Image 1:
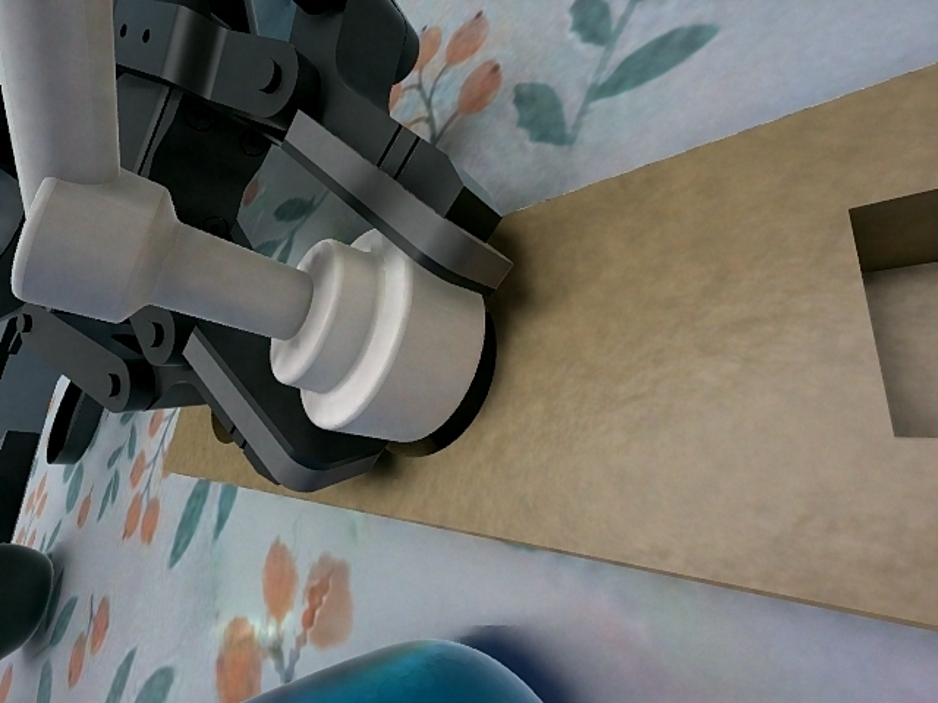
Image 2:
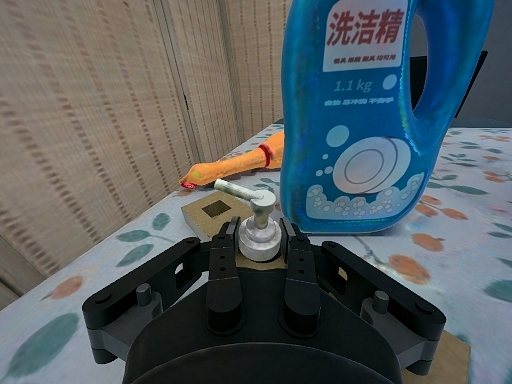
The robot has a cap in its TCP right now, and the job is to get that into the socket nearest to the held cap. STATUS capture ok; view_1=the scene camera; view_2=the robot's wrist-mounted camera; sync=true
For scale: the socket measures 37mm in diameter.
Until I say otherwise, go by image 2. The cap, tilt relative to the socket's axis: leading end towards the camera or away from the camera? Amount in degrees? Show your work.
If it were straight, the cap would be seen about 43° from end-on
It's seen about 35° from end-on
Its rear end leans 43 - 35 = 8° towards the camera, so its leading end points away from the camera
So: Away, 8°
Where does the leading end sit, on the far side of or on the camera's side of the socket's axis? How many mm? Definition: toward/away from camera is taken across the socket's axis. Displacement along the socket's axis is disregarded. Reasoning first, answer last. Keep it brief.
Image 2: leading end at [259, 242], socket at [263, 245]
Image 1: leading end at [421, 348], socket at [420, 364]
Let g be the gap along the axis, d the offset away from image 2's camera, and s the offset to the right in image 2
s ≈ -3.4 mm
In image 2 it looks 2.5 mm out along the axis: 0.67 g + 0.74 d + 0.01 s = 2.5
In image 1 it looks 0.9 mm out along the axis: 0.72 g - 0.64 d + 0.26 s = 0.9
Solving: g = 3.1 mm, d = 0.7 mm
So: Far side, 0.7 mm
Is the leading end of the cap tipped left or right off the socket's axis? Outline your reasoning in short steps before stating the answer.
Leading end at [259, 242]
50 mm back along its center line: [262, 200]
If it were straight, that would be at [255, 194]
The difference has a component of 6.8 px right
At about 1.39 px/mm, that's 6.8 / 1.39 = 4.9 mm
Its rear end leans asin(4.9 / 50) = 6° that way, so its leading end points left
So: Left
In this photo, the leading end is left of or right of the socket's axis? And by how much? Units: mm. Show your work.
Leading end at [259, 242], socket at [263, 245]
Gap along the axis ≈ 3.0 mm
Pushed straight in, it lands at [259, 245]
Its miss has a component of 3.8 px left
Scale that way ≈ 1.13 px/mm
Offset = 3.8 / 1.13 = 3.4 mm
So: Left, 3.4 mm
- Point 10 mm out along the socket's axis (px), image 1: [383, 351]
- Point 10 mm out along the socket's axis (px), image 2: [262, 237]
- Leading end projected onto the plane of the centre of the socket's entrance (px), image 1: [431, 352]
